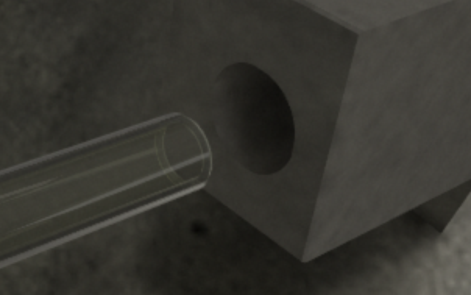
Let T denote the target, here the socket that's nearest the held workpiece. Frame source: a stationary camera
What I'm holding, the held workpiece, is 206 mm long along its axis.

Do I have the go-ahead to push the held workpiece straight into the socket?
Yes. It's lined up and straight, so slide it straight in.
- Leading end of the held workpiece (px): (185, 150)
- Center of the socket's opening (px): (251, 119)
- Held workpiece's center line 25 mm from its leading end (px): (25, 209)
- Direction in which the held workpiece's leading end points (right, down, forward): [0.80, -0.26, 0.54]
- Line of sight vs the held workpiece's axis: 51.0°
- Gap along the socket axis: 13.7 mm
